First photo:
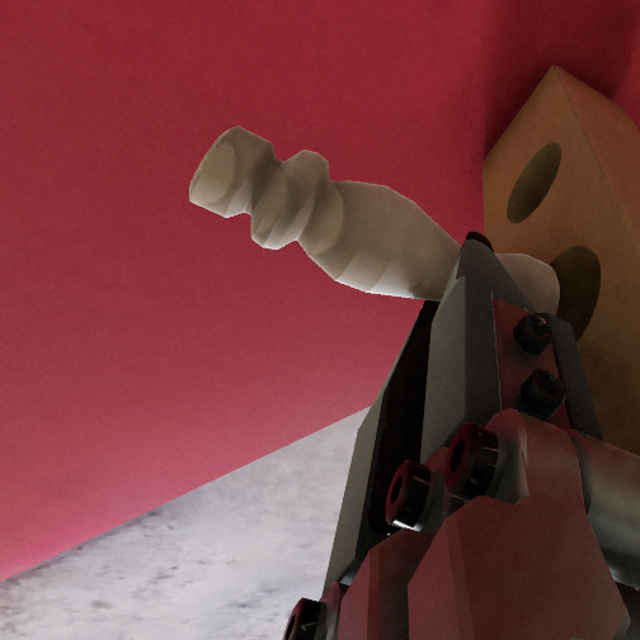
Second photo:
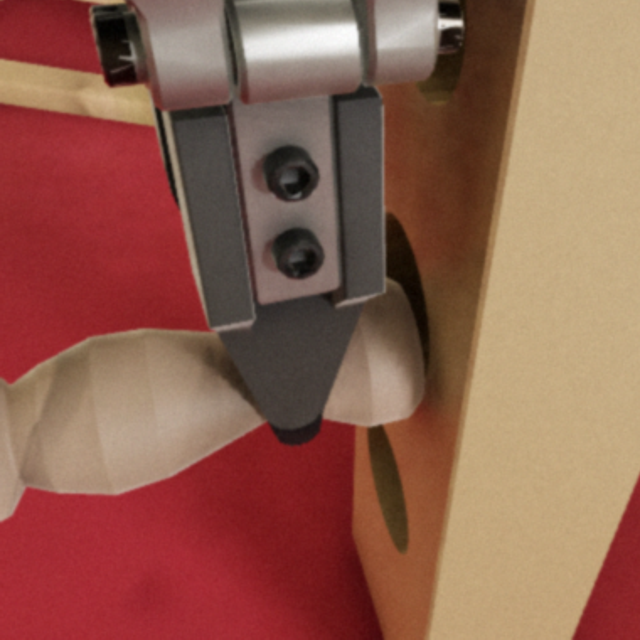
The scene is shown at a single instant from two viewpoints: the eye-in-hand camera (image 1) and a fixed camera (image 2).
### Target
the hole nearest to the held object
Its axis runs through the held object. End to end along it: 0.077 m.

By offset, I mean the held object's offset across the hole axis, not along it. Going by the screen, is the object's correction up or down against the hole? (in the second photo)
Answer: The correction is up on the screen.

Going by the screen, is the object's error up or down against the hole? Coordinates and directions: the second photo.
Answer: The error is down on the screen.

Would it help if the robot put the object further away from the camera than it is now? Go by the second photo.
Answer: Yes
